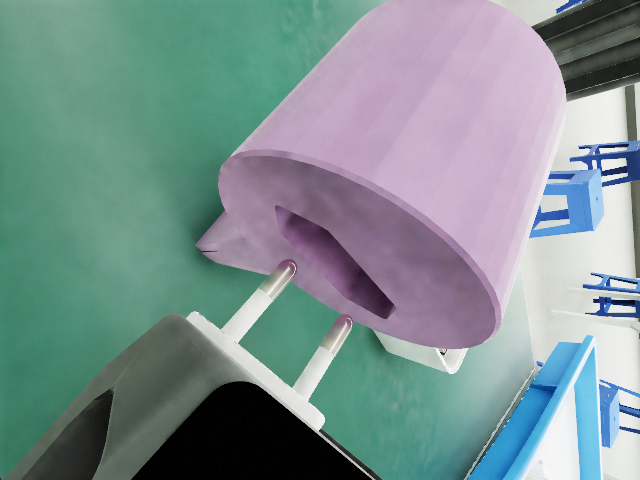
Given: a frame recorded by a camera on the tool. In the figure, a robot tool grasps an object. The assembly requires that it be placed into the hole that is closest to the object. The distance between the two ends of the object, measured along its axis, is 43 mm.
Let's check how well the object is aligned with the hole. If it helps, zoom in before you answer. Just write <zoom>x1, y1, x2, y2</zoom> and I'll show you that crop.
<zoom>140, 120, 480, 460</zoom>
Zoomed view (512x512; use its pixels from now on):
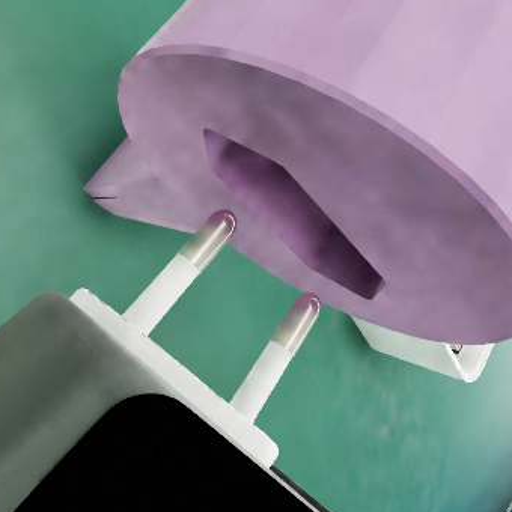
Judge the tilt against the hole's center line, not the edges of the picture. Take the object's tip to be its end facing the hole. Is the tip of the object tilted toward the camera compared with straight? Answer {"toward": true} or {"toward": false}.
{"toward": false}
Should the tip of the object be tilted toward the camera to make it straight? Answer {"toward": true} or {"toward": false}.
{"toward": true}
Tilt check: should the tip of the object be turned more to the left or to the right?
left
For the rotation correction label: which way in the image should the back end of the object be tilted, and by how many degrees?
Right, 5°
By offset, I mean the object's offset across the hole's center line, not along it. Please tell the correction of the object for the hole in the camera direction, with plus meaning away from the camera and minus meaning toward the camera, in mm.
-8.5 mm
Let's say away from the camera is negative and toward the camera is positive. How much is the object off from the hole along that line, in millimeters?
-8.5 mm
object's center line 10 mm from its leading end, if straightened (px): (236, 317)
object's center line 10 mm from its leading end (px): (232, 313)
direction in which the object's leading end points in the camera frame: [0.57, -0.71, 0.42]
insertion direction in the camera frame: [0.51, -0.76, 0.40]
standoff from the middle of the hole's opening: 2.4 mm
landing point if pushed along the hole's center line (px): (283, 241)
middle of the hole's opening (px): (297, 225)
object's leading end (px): (274, 255)
